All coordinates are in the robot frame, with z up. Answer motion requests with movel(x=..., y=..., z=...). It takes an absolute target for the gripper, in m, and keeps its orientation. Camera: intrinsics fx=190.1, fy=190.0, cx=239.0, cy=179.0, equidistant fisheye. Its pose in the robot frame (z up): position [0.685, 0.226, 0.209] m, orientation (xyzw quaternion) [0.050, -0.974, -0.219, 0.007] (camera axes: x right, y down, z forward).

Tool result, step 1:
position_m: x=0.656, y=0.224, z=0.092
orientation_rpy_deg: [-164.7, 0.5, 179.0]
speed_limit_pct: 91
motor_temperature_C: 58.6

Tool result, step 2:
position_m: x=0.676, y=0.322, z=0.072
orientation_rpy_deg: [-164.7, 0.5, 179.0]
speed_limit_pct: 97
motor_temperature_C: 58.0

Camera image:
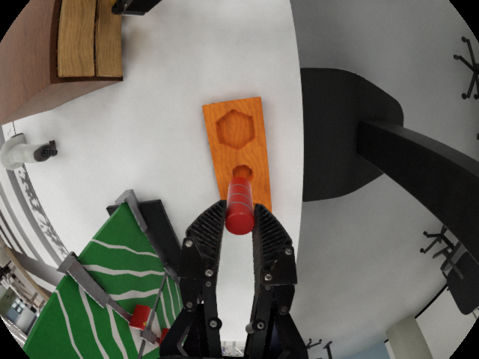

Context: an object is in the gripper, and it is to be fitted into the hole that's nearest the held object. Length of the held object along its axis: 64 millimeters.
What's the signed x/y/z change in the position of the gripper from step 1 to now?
x=0.020, y=0.098, z=-0.020
